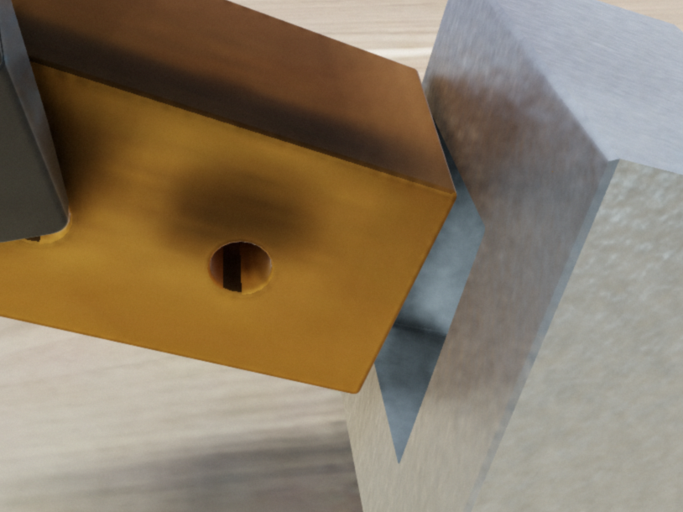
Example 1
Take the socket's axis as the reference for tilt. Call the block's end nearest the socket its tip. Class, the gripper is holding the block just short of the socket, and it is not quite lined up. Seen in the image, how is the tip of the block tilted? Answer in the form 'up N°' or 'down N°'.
down 4°
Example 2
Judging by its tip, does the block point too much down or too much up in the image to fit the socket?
down
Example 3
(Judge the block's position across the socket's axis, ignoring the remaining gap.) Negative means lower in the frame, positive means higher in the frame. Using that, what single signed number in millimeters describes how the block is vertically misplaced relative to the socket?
+7.5 mm
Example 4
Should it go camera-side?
Yes.
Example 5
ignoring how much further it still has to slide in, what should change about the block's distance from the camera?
make it closer
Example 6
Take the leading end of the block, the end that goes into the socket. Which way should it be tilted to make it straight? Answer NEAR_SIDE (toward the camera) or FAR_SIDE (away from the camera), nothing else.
NEAR_SIDE
